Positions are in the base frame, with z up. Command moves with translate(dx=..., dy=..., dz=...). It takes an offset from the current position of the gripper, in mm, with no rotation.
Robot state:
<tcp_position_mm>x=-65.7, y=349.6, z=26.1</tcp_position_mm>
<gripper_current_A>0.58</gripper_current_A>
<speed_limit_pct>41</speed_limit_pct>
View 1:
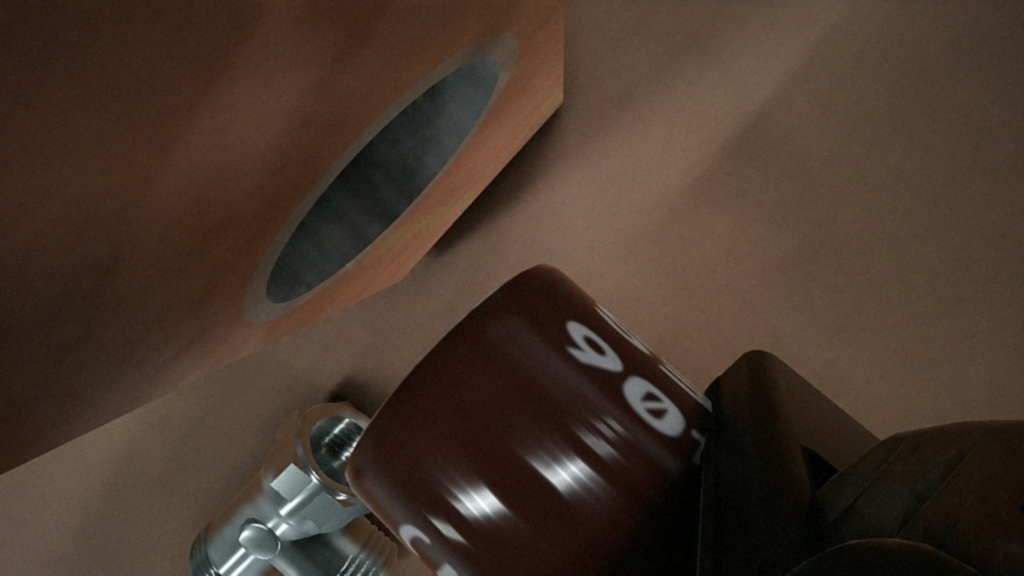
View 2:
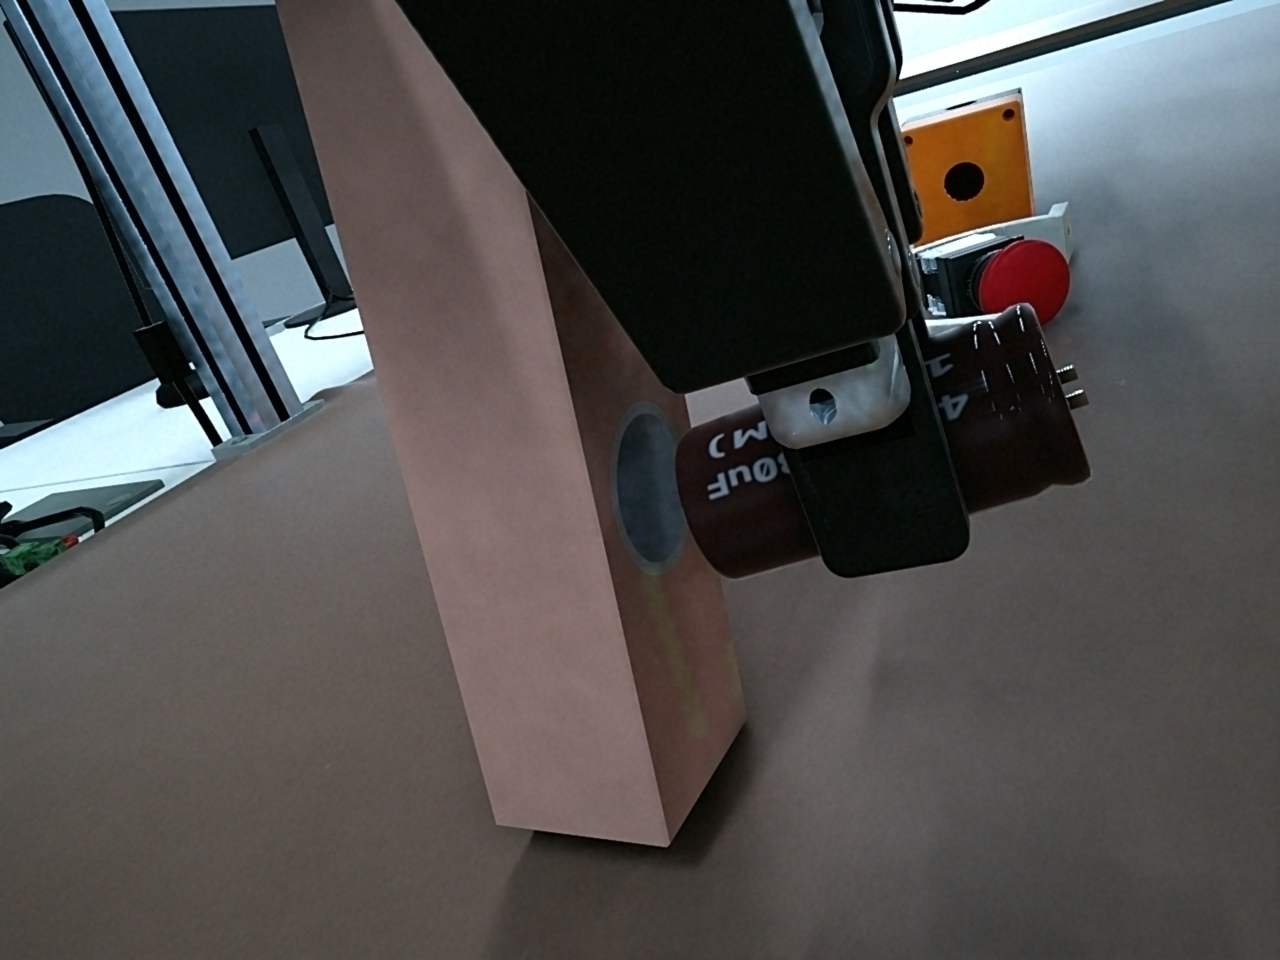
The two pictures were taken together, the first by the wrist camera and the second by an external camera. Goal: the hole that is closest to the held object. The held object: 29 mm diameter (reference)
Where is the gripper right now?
x=-65.7, y=349.6, z=26.1
